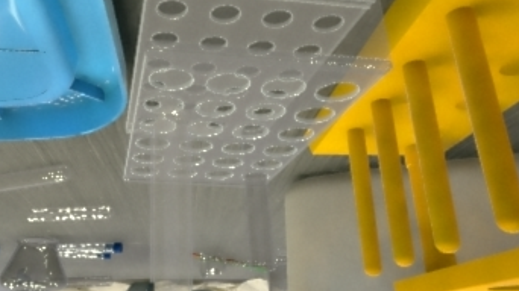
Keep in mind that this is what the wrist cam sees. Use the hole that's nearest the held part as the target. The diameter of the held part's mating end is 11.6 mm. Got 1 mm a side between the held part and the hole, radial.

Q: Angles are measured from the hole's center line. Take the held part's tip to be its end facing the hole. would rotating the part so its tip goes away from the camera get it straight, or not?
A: yes
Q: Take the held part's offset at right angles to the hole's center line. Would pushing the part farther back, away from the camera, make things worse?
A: No
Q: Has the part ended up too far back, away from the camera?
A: No
